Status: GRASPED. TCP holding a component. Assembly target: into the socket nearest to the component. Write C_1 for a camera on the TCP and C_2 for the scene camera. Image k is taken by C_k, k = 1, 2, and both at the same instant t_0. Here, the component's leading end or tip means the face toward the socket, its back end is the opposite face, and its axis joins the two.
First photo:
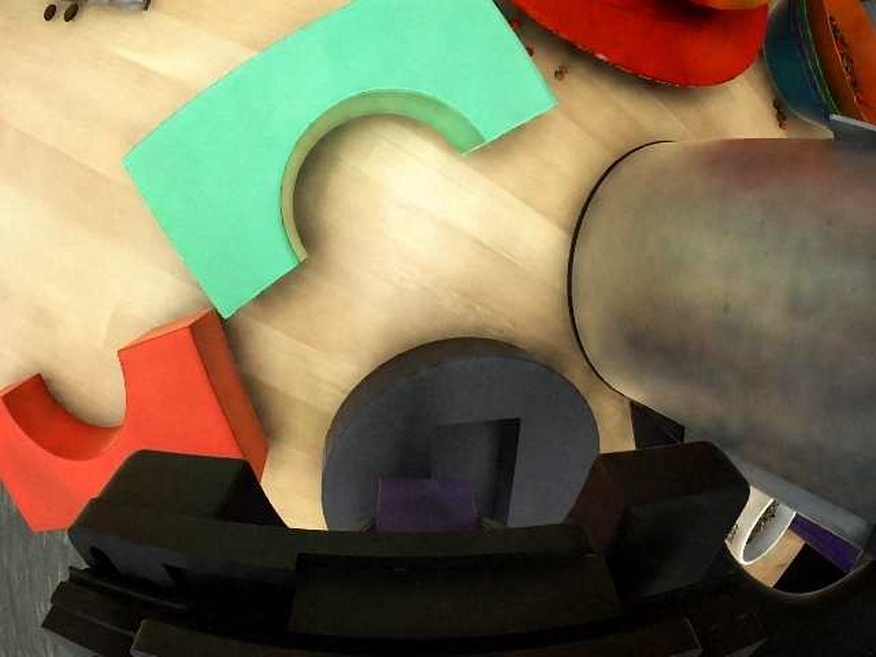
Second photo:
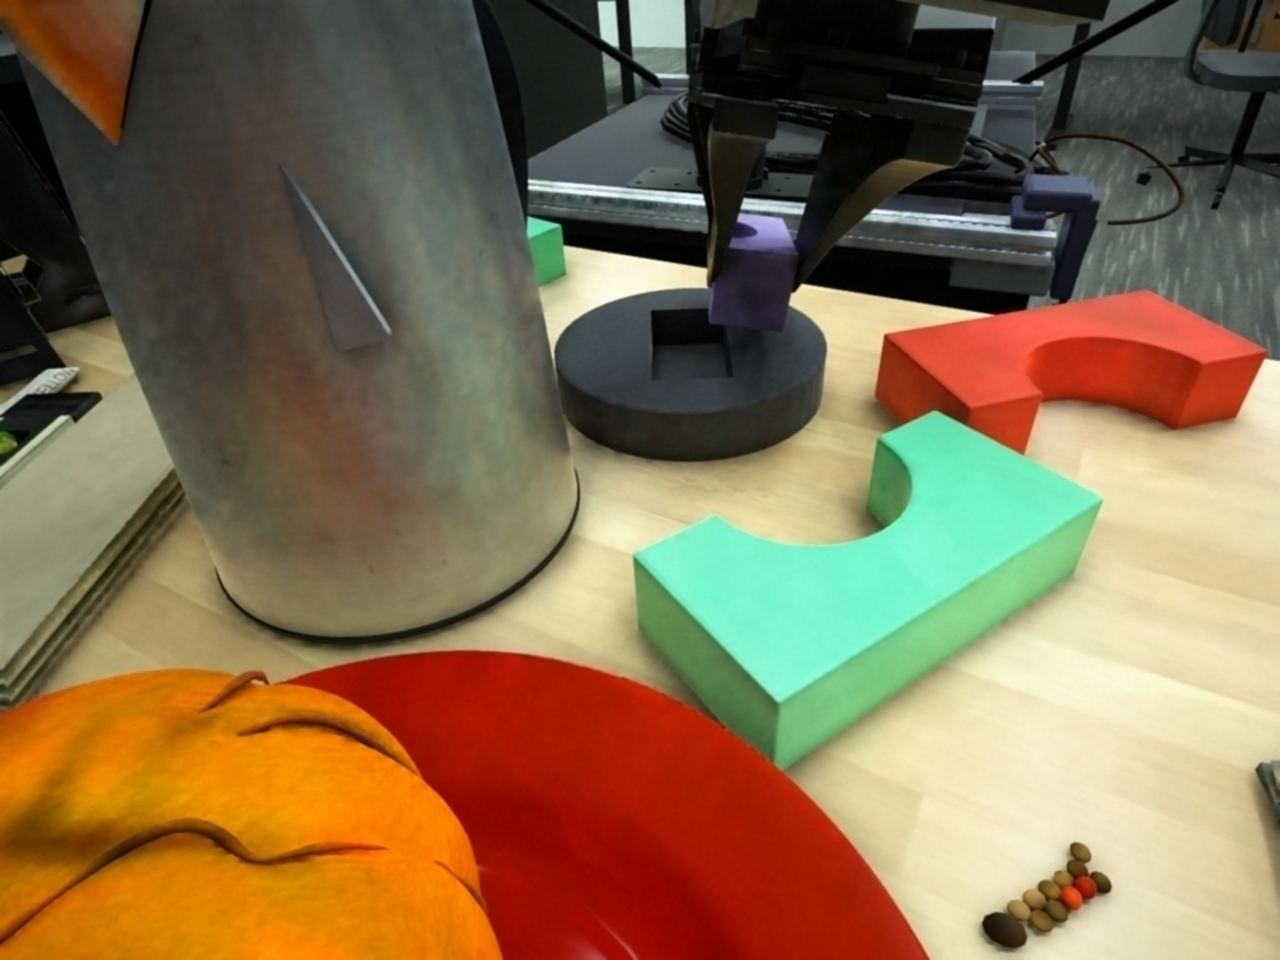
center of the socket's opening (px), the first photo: (472, 494)
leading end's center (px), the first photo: (419, 540)
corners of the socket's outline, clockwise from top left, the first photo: (432, 425), (521, 417), (503, 547), (428, 558)
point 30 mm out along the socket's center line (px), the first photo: (492, 534)
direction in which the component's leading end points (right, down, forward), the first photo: [-0.07, -0.33, 0.94]
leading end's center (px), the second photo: (741, 303)
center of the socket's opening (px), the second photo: (688, 340)
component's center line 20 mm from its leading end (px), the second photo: (748, 265)
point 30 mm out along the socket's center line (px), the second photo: (688, 286)
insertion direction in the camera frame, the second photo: [0.05, 0.80, 0.60]
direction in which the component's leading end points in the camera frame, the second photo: [-0.10, 0.85, 0.52]
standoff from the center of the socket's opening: 14.6 mm
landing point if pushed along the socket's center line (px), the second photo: (740, 328)
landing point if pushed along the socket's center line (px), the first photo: (414, 520)
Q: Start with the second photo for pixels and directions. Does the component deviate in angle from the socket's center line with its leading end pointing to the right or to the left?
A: left
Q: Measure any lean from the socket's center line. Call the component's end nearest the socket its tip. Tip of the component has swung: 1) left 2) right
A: 1
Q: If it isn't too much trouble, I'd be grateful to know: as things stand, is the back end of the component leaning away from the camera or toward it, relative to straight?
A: Away
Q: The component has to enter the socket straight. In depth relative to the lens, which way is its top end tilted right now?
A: Away from the lens
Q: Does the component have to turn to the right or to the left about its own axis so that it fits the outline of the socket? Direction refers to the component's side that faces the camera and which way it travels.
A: right
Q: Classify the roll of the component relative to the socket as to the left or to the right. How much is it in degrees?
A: 2° left
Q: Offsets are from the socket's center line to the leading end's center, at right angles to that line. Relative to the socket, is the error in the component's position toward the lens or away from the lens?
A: Away from the lens
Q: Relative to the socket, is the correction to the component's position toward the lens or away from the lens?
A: Toward the lens
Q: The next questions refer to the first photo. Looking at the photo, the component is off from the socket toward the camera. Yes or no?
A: No
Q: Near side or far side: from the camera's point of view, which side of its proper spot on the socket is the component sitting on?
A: Far side
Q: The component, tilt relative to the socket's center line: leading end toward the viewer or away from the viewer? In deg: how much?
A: 2° toward
